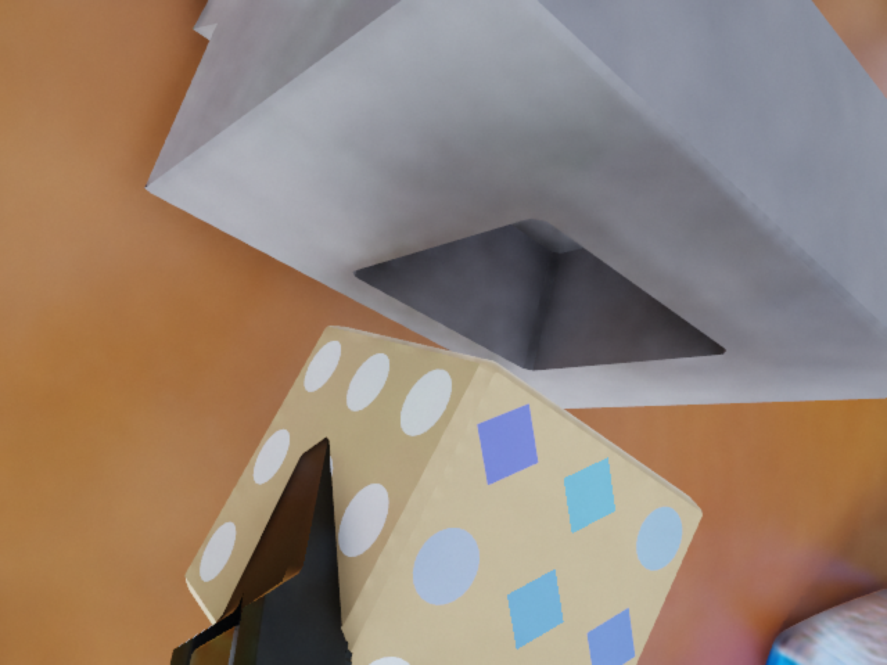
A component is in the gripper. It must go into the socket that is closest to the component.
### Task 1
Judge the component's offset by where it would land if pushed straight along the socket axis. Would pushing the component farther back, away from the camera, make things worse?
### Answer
No

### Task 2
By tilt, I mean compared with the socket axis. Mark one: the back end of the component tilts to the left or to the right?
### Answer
left

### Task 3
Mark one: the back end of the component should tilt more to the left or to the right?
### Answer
right

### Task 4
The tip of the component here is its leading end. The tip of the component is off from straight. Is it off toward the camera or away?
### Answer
toward

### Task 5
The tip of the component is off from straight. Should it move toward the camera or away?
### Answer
away

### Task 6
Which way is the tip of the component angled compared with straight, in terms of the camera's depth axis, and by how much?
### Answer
Toward the camera, 6.5°
